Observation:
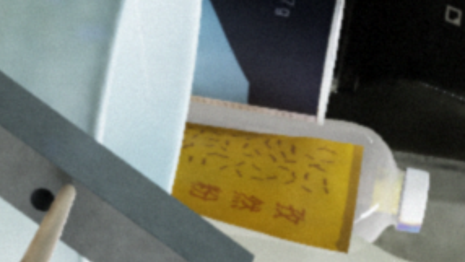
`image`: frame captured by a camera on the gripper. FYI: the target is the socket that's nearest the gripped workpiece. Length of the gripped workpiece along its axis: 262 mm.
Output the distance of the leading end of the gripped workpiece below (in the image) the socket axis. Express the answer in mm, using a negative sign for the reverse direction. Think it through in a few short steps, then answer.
Leading end at [69, 189], socket at [42, 199]
Gap along the axis ≈ 2.0 mm
Pushed straight in, it lands at [71, 186]
Its miss has a component of 13.8 px up in the image
Scale that way ≈ 3.91 px/mm
Offset = 13.8 / 3.91 = 3.5 mm
=> -3.5

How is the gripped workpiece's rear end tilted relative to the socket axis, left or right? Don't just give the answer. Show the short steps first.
Leading end at [69, 189]
30 mm back along its center line: [50, 229]
If it were straight, that would be at [31, 230]
The difference has a component of 18.8 px right
At about 4.48 px/mm, that's 18.8 / 4.48 = 4.2 mm
Its rear end leans asin(4.2 / 30) = 8° that way, so its leading end points left
=> right
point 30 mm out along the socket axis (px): [2, 241]
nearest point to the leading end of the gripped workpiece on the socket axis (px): [40, 202]
